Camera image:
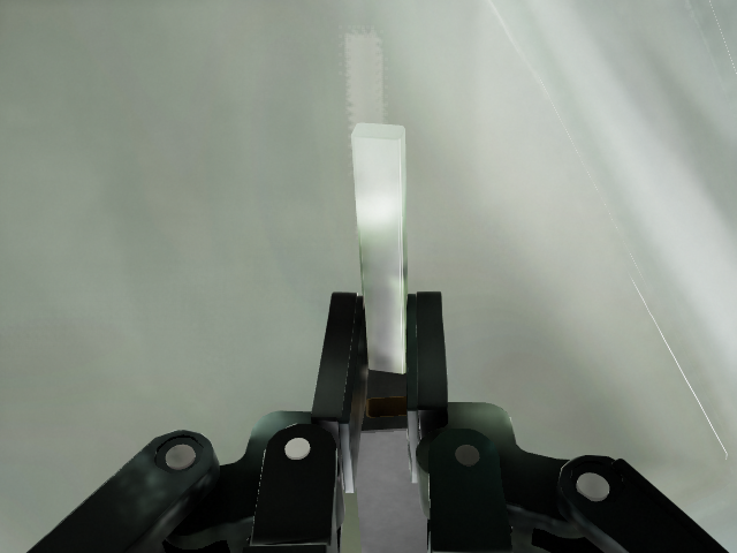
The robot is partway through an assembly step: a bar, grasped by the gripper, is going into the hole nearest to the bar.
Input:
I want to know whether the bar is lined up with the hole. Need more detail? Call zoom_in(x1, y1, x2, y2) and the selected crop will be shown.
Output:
zoom_in(290, 240, 520, 470)
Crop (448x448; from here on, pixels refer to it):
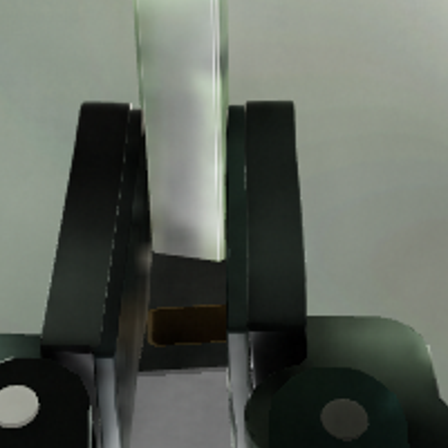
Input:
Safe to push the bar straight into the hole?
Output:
No. Tilt the bar's back end 10° to the far side, pivoting on its leading end. Turn it 15° counterclockwise, as seen from its back end. Shift the bar 2 mm to the near side. Then slide it straight in.
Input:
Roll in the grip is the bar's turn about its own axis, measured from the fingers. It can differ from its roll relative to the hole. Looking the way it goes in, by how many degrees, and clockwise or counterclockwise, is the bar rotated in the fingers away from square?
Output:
It's rotated 11° clockwise away from square.
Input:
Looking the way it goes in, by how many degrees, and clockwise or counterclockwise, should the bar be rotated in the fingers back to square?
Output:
It should be rotated 11° counterclockwise back to square.
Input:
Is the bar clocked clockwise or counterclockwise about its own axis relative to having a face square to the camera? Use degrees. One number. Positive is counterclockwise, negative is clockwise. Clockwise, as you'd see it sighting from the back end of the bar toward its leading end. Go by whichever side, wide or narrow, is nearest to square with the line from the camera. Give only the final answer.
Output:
-13
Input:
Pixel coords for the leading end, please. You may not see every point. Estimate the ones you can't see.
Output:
x=190, y=243
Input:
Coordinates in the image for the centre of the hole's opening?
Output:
x=196, y=324
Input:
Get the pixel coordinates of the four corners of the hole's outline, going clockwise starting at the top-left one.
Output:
x=150, y=309, x=238, y=304, x=243, y=339, x=151, y=345
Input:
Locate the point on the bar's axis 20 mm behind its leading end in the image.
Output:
x=185, y=116
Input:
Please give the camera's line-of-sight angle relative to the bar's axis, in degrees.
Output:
44
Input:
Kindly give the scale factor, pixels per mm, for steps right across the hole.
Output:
8.3
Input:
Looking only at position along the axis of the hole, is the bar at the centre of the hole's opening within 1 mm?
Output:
no
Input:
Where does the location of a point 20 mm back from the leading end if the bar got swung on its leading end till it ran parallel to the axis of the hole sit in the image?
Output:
x=183, y=97
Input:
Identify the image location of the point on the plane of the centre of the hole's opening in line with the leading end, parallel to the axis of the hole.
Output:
x=194, y=312
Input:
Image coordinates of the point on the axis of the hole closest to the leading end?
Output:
x=192, y=255
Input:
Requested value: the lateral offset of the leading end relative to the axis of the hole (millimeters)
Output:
2
